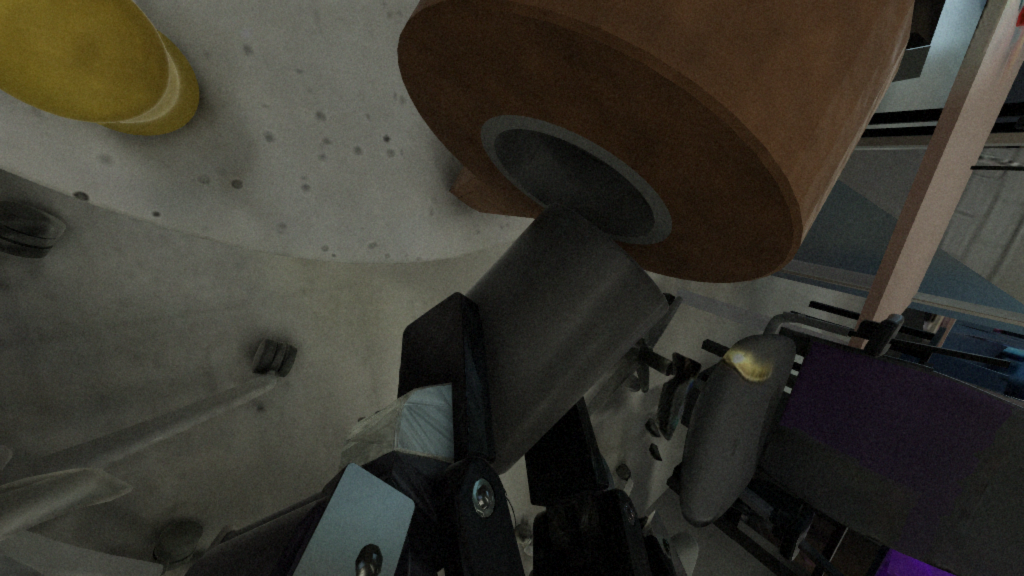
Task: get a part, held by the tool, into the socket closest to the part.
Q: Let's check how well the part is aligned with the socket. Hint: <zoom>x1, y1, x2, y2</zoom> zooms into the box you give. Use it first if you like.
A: <zoom>340, 40, 840, 540</zoom>
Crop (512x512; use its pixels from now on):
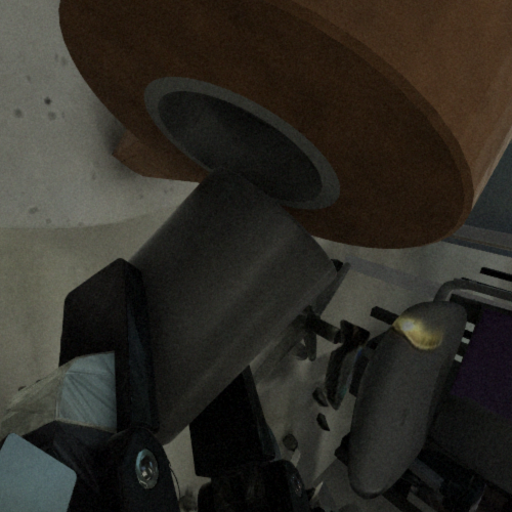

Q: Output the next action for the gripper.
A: Swing the part's tail end 13.9 degrees right and 4.5 degrees towards the camera, pivoting on its leading end. Move the part 17.0 mm left and 11.2 mm towards the camera. Then push it straight in.
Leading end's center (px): [272, 221]
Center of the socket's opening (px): [235, 154]
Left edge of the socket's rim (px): [158, 113]
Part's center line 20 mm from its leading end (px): [221, 274]
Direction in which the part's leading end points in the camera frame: [0.69, -0.72, -0.08]
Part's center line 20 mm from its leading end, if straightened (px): [236, 285]
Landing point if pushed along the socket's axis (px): [286, 197]
